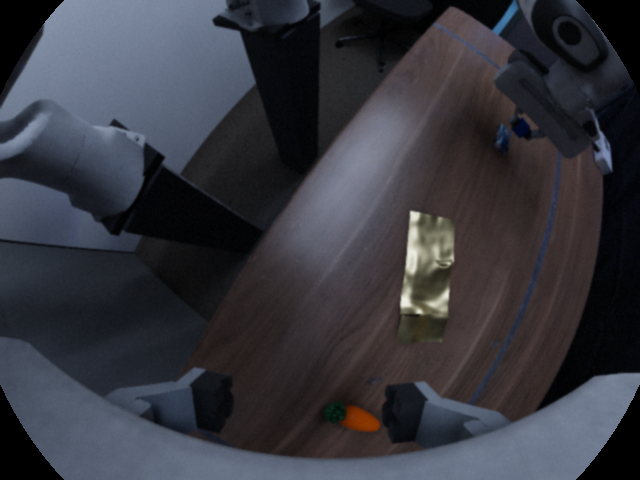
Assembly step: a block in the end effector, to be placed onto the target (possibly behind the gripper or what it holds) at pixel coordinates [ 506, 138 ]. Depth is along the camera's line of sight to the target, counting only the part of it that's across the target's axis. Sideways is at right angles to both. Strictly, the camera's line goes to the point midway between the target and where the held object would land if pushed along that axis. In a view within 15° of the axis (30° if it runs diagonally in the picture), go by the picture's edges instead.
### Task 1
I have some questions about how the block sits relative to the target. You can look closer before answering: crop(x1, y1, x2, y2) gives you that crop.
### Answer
crop(460, 70, 560, 170)
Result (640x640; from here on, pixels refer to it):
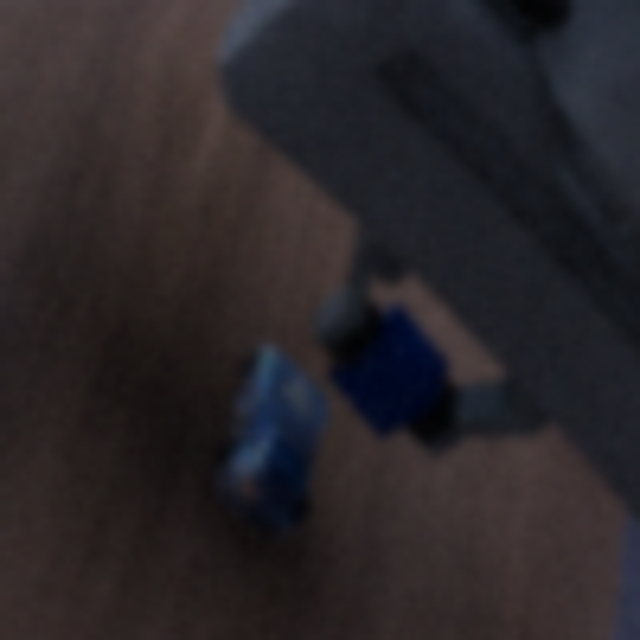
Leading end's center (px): (364, 388)
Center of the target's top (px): (295, 439)
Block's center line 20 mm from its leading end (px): (405, 359)
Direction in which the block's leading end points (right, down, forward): [0.00, 0.08, 1.00]
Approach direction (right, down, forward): [-0.01, 0.10, 0.99]
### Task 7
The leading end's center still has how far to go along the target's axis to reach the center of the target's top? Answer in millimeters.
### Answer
Can't tell exactly from this far: probably 0 to 53 mm. A closer look would help.
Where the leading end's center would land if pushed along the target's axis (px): (302, 432)
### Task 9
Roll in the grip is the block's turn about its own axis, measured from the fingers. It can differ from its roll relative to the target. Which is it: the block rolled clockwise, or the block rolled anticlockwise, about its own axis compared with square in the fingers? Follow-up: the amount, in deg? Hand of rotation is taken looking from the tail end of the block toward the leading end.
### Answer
Unclear from this view: probably between 17 degrees clockwise and 19 degrees anticlockwise. I'd look again from closer, or from another side.
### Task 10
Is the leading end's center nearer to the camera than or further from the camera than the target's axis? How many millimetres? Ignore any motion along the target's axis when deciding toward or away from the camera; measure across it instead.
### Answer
Unclear from this view: probably between 1.0 mm further and 17.0 mm further. A closer look or another angle would help.
